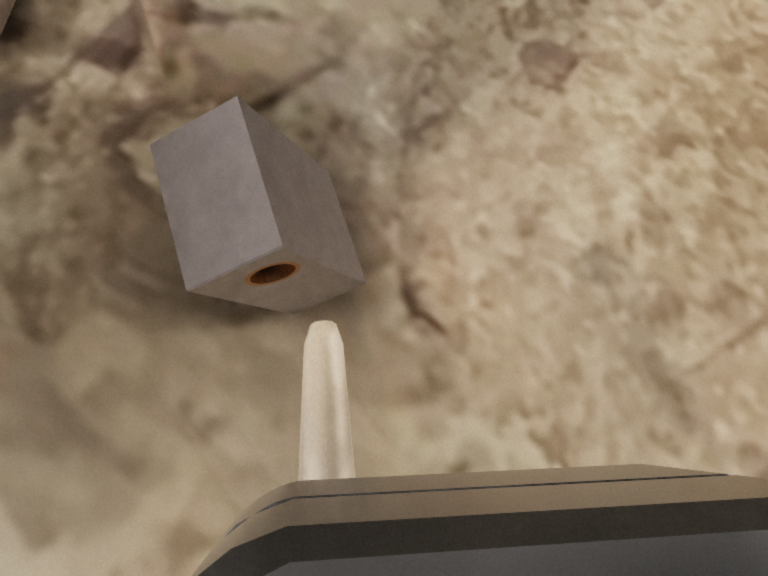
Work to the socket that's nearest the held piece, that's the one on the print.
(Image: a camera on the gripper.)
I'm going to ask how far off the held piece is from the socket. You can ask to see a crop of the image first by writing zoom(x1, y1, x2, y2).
zoom(130, 120, 450, 440)
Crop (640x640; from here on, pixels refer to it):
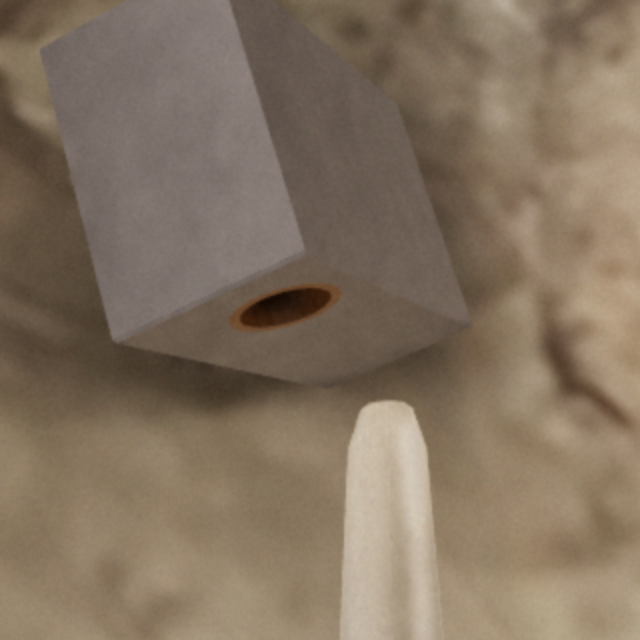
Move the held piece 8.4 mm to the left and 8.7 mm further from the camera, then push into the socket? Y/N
No. Tilt the held piece's back end 16 deg to the right, pivoting on its leading end. Then make that move, and push it straight in.
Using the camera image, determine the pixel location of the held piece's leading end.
(386, 405)
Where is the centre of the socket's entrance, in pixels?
(285, 308)
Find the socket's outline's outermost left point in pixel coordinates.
(239, 321)
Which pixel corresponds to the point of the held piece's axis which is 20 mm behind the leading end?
(389, 574)
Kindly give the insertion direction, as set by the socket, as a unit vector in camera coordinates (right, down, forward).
[-0.32, -0.91, 0.25]
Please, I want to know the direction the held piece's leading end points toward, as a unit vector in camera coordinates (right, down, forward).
[-0.05, -0.96, 0.28]
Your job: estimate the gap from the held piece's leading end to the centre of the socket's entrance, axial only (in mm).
18.5 mm
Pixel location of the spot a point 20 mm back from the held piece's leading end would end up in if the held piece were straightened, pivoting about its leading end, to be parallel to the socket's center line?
(436, 565)
